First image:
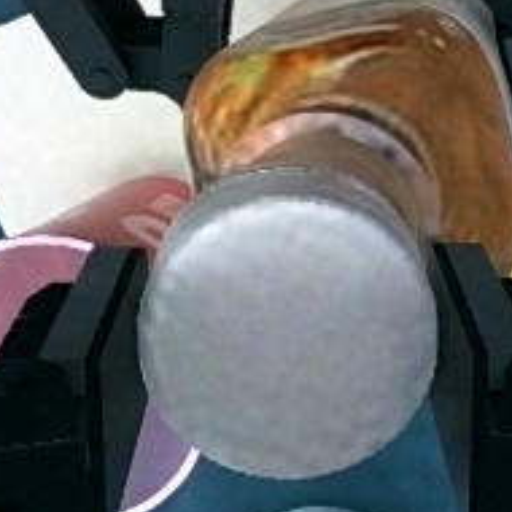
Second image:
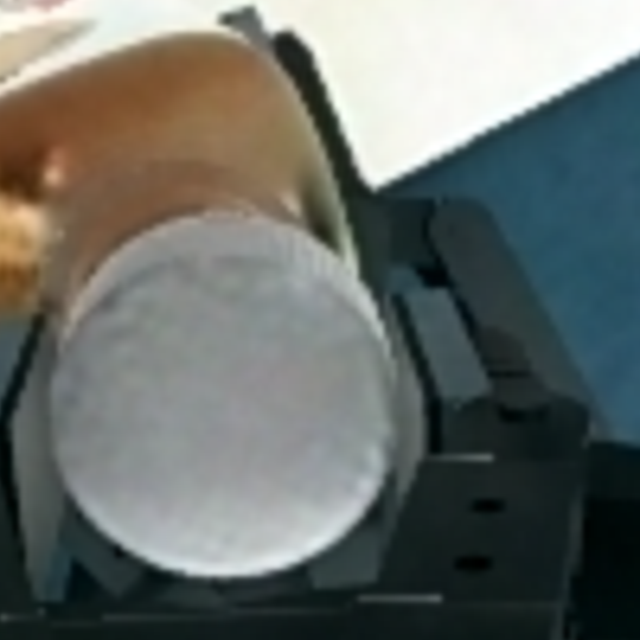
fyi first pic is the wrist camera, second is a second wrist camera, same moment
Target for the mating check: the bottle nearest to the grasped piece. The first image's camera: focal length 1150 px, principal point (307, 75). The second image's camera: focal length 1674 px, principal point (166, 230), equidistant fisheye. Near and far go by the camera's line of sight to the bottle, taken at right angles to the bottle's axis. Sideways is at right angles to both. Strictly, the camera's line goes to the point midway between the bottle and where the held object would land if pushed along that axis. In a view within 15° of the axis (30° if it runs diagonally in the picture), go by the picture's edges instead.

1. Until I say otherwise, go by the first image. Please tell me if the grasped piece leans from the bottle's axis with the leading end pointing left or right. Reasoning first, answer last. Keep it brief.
Leading end at (288, 293)
10 mm back along its center line: (288, 322)
If it were straight, that would be at (272, 322)
The difference has a component of 14.1 px right
At about 7.58 px/mm, that's 14.1 / 7.58 = 1.9 mm
Its tail end leans asin(1.9 / 10) = 11° that way, so its leading end points left
Answer: left
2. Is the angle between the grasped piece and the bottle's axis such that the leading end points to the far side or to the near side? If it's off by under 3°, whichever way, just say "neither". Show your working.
Leading end at (288, 293)
10 mm back along its center line: (288, 322)
If it were straight, that would be at (272, 322)
The difference has a component of 7.3 px to the near side
At about 6.85 px/mm, that's 7.3 / 6.85 = 1.1 mm
Its tail end leans asin(1.1 / 10) = 6° that way, so its leading end points to the far side
Answer: far side
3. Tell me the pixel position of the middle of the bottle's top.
(311, 248)
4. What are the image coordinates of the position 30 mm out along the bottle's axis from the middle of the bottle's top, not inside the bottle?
(267, 328)
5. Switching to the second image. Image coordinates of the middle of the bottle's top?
(196, 326)
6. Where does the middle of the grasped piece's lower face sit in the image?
(224, 370)
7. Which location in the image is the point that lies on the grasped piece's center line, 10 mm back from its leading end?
(224, 401)
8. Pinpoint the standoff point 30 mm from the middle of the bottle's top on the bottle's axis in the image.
(249, 405)
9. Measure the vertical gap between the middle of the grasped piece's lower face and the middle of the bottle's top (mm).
17.8 mm
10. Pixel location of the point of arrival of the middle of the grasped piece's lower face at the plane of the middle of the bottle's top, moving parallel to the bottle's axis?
(194, 326)
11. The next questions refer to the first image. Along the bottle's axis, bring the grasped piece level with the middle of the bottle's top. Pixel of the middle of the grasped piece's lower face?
(312, 249)
